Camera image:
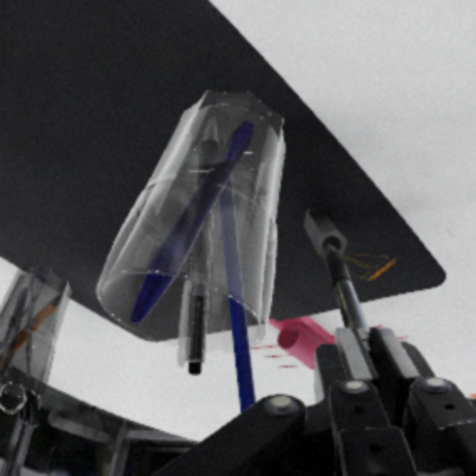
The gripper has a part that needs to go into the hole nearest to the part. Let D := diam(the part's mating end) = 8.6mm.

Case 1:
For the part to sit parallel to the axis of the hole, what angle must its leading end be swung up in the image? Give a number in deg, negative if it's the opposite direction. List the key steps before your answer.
Leading end at x=329, y=246
50 mm back along its center line: x=338, y=274
If it were straight, that would be at x=346, y=274
The difference has a component of 0.5 px down in the image
At about 2.15 px/mm, that's 0.5 / 2.15 = 0.2 mm
Its back end leans asin(0.2 / 50) = 0° that way
Answer: 0
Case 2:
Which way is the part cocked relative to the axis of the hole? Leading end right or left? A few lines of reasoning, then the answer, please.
Leading end at x=329, y=246
50 mm back along its center line: x=338, y=274
If it were straight, that would be at x=346, y=274
The difference has a component of 7.6 px left
At about 2.21 px/mm, that's 7.6 / 2.21 = 3.4 mm
Its back end leans asin(3.4 / 50) = 4° that way, so its leading end points right
Answer: right
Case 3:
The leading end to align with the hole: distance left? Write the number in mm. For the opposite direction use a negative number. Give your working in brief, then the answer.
Leading end at x=329, y=246, hole at x=331, y=245
Gap along the axis ≈ 4.8 mm
Pushed straight in, it lands at x=327, y=243
Its miss has a component of 3.9 px left
Scale that way ≈ 1.82 px/mm
Offset = 3.9 / 1.82 = 2.1 mm
Answer: -2.1
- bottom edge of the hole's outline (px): x=331, y=254
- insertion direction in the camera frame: [-0.07, -0.32, 0.94]
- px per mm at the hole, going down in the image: 1.8
